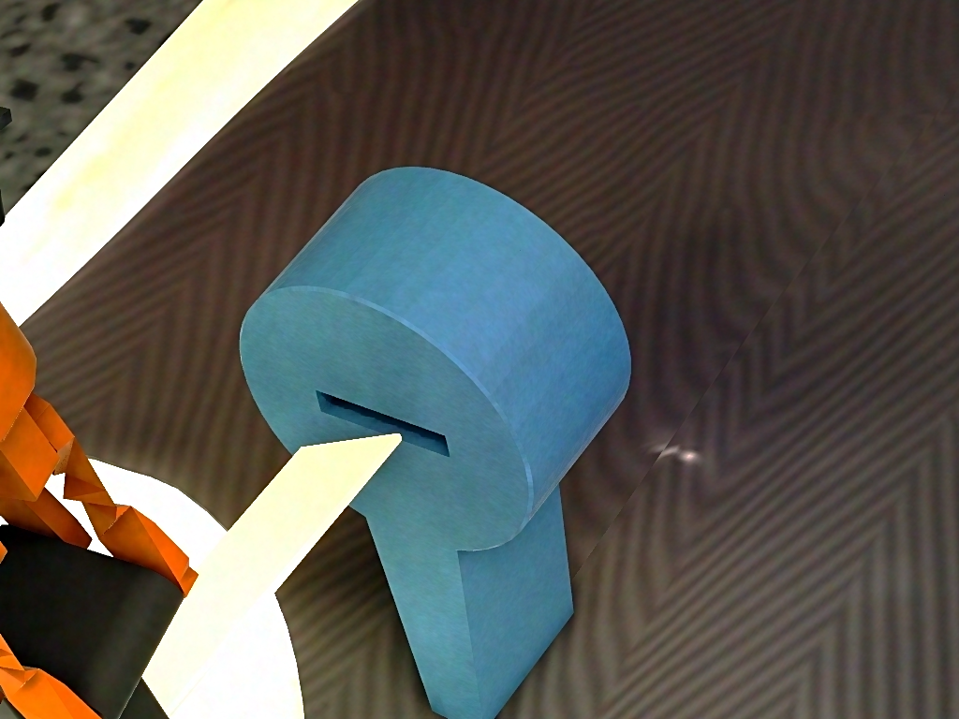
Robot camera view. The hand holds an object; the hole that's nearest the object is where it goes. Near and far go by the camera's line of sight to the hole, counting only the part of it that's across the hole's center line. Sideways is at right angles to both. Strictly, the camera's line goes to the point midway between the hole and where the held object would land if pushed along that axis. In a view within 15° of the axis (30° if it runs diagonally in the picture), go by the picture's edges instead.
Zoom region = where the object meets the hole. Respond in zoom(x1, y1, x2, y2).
zoom(10, 259, 470, 719)
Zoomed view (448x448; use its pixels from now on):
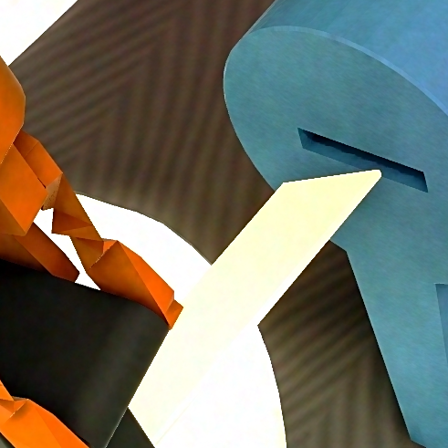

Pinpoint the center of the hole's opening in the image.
[362, 160]

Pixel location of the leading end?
[332, 178]

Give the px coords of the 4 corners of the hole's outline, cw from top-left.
[297, 127], [423, 172], [428, 193], [302, 148]

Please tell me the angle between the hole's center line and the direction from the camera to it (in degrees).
59°

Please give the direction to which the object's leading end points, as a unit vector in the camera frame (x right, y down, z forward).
[0.49, -0.59, 0.65]

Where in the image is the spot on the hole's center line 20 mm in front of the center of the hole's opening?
[302, 231]

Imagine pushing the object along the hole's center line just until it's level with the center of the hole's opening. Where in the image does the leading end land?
[347, 160]

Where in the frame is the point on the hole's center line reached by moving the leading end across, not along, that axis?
[347, 177]

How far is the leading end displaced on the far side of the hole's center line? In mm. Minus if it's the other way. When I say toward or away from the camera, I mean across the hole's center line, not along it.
3.7

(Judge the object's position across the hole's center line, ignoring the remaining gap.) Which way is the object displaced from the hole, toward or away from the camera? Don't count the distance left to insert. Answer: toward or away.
away

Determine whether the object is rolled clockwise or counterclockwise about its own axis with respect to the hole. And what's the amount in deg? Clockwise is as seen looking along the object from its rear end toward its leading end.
Counterclockwise, 26°

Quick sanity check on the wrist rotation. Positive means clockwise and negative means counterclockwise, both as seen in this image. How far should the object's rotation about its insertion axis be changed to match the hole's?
26°

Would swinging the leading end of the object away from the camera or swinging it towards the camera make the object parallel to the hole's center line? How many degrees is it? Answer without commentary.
Towards, 7°

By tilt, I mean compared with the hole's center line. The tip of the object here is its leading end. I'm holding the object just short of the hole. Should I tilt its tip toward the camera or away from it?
Toward the camera.
